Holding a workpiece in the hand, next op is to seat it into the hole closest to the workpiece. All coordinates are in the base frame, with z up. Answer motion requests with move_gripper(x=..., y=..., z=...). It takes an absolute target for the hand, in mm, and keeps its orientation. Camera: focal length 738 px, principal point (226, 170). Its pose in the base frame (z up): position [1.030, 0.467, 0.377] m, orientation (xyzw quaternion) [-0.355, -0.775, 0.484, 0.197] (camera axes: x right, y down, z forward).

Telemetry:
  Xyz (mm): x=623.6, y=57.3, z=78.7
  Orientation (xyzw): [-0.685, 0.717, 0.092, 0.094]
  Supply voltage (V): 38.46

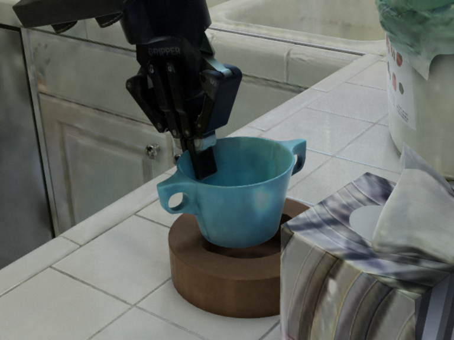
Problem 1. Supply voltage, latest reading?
38.46 V
